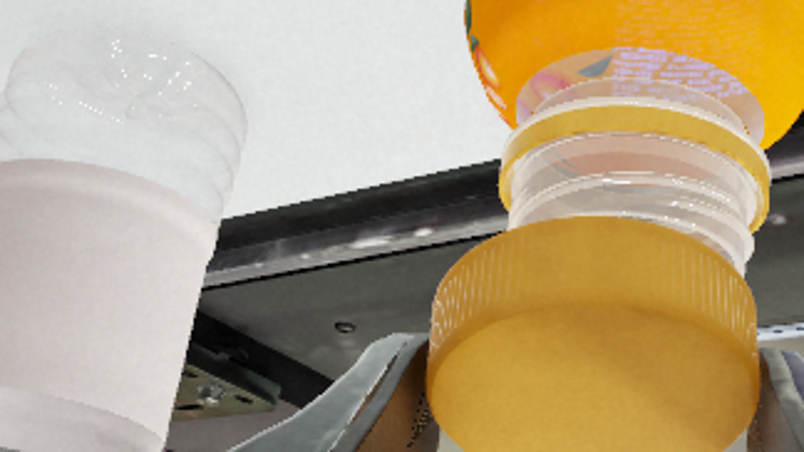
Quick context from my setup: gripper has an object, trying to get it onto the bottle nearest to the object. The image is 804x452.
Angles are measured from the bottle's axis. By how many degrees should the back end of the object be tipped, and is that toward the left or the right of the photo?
4°, toward the left.
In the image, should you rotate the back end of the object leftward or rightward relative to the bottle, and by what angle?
Leftward, 4°
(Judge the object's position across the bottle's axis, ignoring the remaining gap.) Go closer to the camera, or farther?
Farther.
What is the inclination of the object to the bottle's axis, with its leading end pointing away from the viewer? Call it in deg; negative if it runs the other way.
15
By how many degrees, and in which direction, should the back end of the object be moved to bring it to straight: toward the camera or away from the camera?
15°, away from the camera
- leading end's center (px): (594, 325)
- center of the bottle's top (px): (627, 268)
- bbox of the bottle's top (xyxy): [512, 212, 744, 314]
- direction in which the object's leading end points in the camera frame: [-0.01, -0.74, 0.68]
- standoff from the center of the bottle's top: 16.3 mm
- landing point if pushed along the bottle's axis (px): (605, 209)
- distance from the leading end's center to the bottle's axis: 17.5 mm
